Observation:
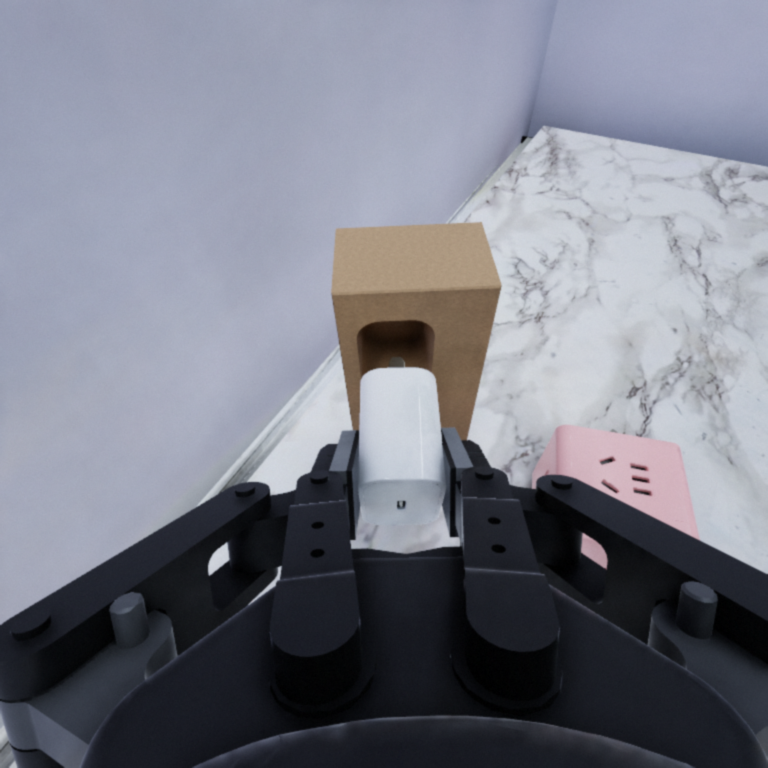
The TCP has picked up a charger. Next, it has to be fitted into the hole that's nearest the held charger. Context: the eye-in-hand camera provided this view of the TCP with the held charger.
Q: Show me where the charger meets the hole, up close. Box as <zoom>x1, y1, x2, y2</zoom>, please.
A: <zoom>270, 290, 620, 640</zoom>
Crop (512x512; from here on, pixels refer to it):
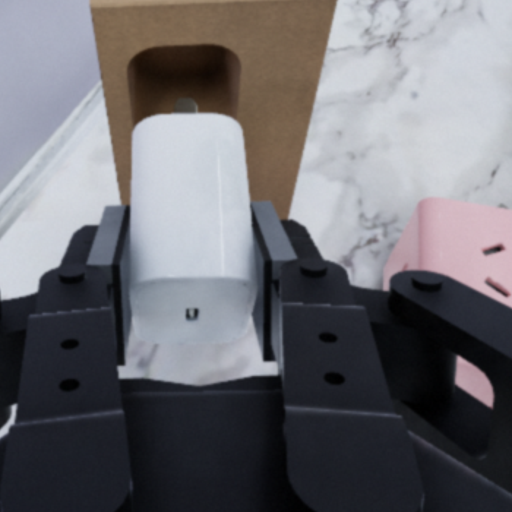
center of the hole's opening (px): (184, 104)
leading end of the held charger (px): (184, 113)
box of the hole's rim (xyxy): [126, 44, 240, 153]
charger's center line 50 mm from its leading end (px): (190, 283)
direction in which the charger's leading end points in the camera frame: [-0.01, -0.81, 0.58]
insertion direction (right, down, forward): [-0.03, -0.78, 0.63]
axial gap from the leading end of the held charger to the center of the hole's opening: 6 mm
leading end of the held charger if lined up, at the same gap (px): (185, 120)
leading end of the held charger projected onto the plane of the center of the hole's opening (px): (183, 96)
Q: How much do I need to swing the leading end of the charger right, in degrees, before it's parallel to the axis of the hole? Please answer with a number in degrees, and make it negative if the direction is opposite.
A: -1
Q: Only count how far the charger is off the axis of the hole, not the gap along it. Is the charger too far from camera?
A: No
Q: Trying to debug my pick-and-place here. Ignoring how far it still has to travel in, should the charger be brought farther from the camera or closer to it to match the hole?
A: Farther
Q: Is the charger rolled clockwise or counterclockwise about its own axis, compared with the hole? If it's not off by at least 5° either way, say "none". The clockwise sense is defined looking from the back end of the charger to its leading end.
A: none
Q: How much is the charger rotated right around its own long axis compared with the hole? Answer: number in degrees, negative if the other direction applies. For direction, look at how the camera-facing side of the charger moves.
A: 1
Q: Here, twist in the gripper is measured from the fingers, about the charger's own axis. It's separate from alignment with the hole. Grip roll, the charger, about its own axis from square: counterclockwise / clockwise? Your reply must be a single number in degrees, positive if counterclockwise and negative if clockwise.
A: -1
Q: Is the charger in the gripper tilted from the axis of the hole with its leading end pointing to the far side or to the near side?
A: near side
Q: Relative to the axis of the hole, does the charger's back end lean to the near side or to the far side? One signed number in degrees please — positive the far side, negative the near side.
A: 3
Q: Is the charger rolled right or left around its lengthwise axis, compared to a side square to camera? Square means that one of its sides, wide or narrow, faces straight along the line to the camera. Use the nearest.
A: right
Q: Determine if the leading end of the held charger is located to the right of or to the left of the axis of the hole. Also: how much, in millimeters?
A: 0 mm
